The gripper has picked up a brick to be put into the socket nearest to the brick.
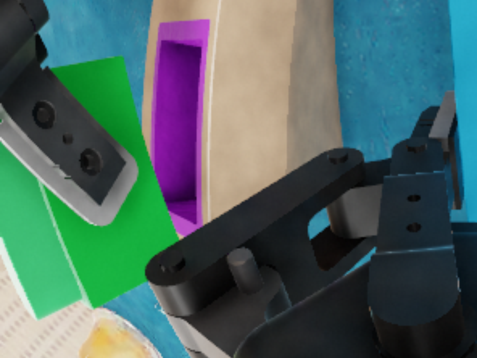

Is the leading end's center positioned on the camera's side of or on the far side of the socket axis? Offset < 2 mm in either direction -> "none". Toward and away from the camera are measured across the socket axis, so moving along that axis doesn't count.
camera's side
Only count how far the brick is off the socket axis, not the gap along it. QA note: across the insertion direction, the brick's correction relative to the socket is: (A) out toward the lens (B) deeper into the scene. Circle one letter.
B
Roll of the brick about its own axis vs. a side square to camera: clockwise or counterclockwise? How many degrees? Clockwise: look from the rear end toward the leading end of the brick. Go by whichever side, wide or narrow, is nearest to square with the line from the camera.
clockwise, 5°
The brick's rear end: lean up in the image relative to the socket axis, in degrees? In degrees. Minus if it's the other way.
-16
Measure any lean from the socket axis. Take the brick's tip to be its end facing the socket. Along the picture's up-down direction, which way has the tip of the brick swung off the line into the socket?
Upward
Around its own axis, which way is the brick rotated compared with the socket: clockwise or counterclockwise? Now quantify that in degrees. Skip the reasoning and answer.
counterclockwise, 12°
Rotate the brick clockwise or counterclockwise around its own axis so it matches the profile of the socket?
clockwise
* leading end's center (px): (132, 162)
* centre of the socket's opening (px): (174, 127)
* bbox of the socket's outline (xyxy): [155, 39, 203, 225]
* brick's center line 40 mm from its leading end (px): (21, 200)
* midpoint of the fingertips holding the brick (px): (82, 181)
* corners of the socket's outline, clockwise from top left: (161, 39), (203, 39), (197, 225), (155, 203)
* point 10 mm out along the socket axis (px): (151, 126)
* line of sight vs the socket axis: 62°
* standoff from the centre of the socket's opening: 29.0 mm
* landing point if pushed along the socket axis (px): (205, 161)
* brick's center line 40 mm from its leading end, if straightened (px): (13, 158)
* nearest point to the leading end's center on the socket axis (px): (107, 124)
